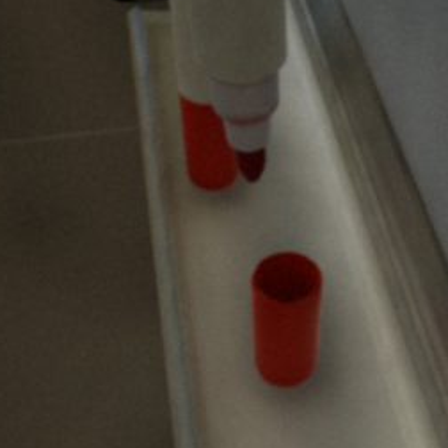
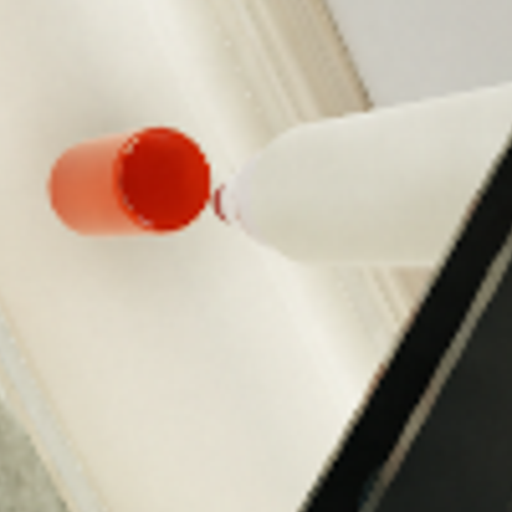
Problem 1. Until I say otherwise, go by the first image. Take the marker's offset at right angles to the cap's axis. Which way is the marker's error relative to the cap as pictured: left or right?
Left
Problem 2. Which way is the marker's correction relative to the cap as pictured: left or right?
Right
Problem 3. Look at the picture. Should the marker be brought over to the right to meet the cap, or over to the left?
right
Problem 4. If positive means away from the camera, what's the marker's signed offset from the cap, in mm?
-2 mm
